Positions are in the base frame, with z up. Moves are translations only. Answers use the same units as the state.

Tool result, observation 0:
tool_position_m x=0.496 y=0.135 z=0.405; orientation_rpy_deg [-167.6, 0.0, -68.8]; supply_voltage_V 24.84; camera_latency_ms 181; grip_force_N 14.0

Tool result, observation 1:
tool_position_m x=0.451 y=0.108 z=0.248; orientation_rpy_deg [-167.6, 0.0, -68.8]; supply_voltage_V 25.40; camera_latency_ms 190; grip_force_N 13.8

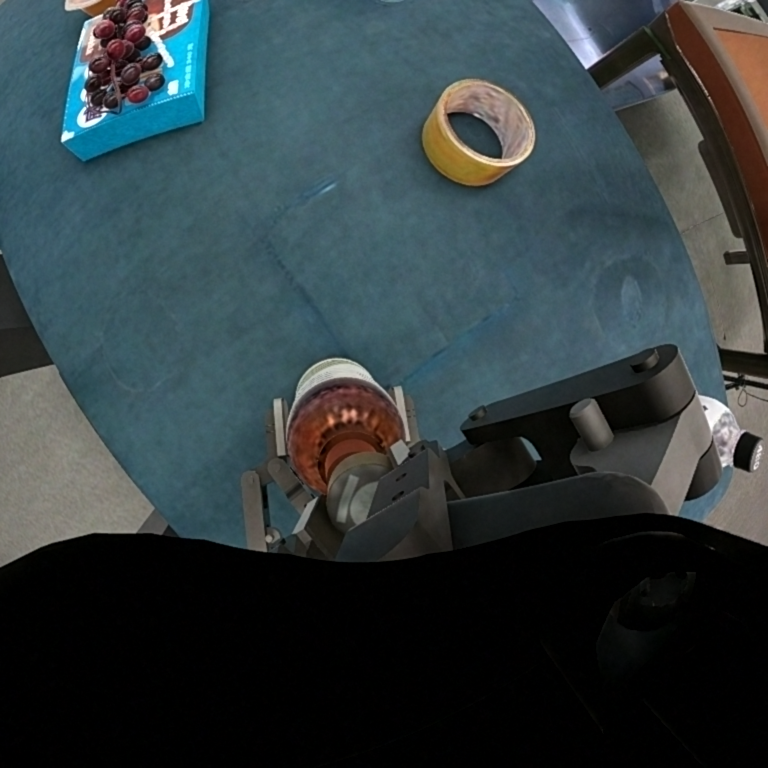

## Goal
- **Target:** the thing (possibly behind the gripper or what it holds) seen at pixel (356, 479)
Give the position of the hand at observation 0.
x=0.496 y=0.135 z=0.405

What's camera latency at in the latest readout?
190 ms
